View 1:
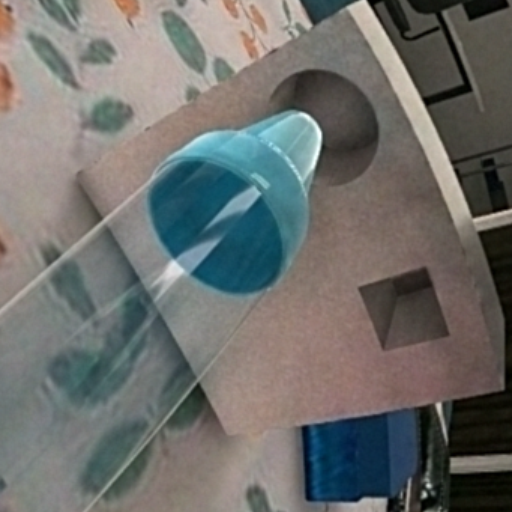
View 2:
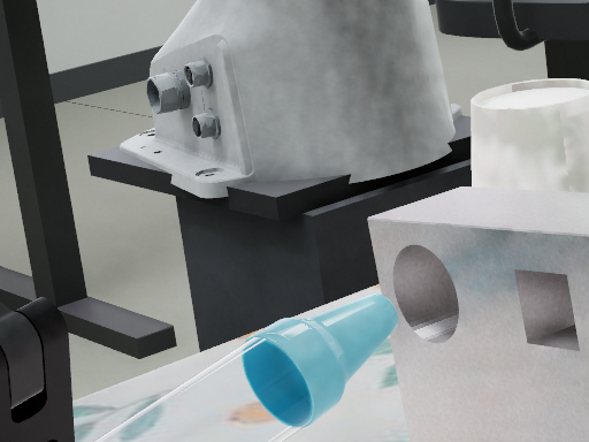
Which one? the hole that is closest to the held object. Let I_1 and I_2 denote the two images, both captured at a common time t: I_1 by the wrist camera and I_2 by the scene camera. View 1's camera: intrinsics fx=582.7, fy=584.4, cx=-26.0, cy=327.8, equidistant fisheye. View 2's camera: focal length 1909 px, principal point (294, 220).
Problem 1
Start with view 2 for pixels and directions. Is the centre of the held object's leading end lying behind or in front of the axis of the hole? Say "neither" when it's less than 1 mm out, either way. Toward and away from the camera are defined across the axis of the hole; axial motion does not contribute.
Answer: behind
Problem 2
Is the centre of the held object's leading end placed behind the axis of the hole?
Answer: yes
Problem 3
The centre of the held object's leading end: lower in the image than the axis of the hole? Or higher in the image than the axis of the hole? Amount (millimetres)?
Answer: lower, 0.4 mm
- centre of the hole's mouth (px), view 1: (321, 129)
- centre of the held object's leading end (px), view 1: (299, 133)
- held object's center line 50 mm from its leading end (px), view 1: (201, 242)
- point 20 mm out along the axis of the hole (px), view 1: (304, 150)
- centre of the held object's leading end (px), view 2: (385, 310)
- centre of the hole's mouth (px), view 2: (425, 294)
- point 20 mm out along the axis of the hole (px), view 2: (373, 312)
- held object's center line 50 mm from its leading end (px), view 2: (266, 390)
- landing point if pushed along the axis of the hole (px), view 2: (419, 297)
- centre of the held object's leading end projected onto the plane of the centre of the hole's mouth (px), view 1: (310, 119)
